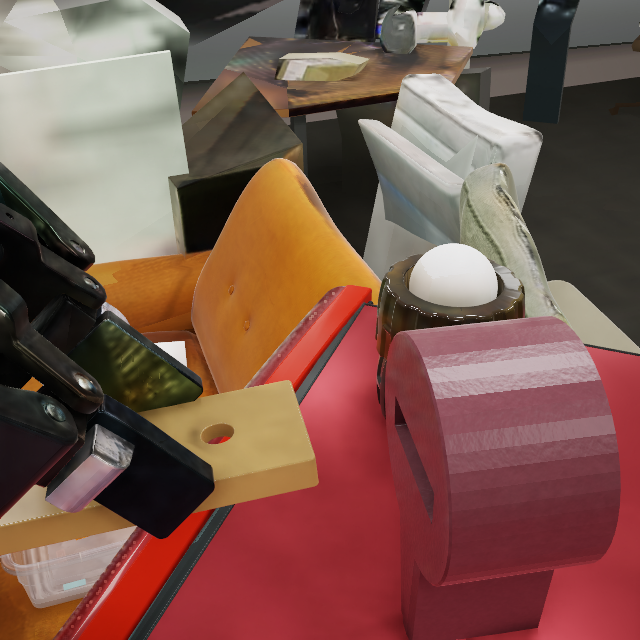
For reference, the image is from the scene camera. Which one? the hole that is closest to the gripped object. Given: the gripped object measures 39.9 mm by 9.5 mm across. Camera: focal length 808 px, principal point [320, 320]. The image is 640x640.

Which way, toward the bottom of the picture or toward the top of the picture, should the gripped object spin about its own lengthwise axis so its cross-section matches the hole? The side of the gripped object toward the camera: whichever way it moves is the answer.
Down
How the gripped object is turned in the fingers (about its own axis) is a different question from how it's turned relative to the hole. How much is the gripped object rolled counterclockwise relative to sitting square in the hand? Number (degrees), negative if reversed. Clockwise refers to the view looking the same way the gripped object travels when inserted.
-1
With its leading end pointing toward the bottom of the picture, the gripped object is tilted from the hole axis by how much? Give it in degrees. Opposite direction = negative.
-5
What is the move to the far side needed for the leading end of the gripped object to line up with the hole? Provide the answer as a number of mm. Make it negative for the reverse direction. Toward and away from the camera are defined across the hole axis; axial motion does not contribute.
-10.9
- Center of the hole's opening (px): [412, 456]
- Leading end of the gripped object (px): [304, 429]
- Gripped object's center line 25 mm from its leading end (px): [218, 447]
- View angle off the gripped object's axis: 85°
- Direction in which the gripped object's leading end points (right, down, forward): [0.97, -0.19, 0.13]
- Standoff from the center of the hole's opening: 28.0 mm
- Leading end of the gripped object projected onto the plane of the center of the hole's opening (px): [399, 417]
